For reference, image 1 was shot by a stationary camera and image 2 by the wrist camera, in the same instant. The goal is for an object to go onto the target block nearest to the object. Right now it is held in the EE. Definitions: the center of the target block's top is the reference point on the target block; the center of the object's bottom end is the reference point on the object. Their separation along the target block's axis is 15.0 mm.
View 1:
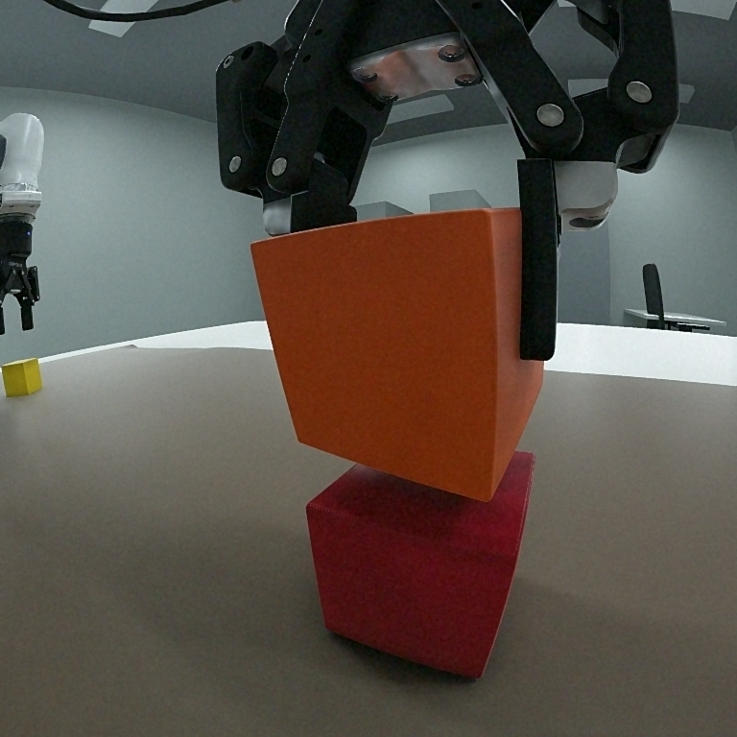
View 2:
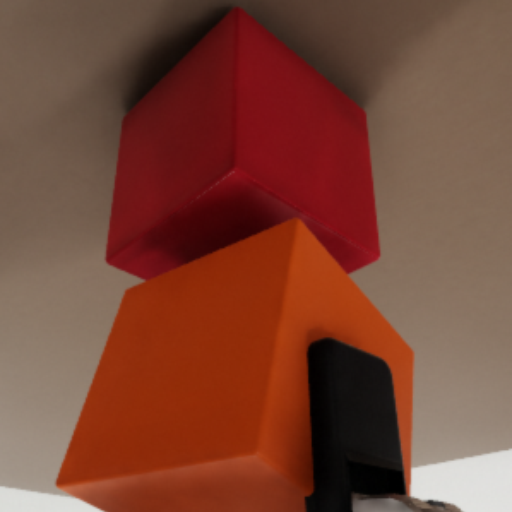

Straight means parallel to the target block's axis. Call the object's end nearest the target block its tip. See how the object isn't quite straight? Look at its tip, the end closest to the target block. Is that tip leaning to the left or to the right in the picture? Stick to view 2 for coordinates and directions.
Right
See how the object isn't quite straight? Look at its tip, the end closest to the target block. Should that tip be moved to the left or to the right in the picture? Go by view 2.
Left
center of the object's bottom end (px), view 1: x=430, y=414
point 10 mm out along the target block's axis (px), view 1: x=437, y=442
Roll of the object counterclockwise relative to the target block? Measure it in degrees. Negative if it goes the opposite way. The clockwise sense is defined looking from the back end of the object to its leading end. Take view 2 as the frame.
-8
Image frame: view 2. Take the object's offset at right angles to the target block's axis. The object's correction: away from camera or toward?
Toward the camera.
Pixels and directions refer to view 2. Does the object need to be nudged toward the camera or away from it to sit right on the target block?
Toward it
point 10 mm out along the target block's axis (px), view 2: x=241, y=298
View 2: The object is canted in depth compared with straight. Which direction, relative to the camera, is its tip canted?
Away from the camera
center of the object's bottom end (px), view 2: x=269, y=319
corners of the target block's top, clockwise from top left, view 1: x=301, y=503, x=389, y=432, x=536, y=451, x=519, y=556
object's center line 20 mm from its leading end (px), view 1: x=424, y=341
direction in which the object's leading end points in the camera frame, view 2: [0.18, -0.80, 0.57]
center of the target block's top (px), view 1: x=436, y=478
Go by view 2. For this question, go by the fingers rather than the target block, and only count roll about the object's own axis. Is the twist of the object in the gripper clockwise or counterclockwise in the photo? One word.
clockwise
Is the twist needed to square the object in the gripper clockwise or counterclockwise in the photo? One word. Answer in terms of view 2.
counterclockwise
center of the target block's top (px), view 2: x=241, y=262
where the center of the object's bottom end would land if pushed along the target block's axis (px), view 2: x=269, y=265
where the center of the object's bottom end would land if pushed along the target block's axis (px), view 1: x=429, y=466
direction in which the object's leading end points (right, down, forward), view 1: [0.14, 0.91, 0.39]
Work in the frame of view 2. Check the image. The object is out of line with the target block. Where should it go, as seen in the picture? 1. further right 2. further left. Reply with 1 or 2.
2
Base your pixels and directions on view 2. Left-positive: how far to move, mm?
7 mm
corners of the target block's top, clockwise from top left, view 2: x=101, y=265, x=233, y=167, x=384, y=260, x=246, y=326
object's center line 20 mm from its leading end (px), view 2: x=255, y=393
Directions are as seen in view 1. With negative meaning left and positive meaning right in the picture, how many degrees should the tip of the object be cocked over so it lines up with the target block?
-4°
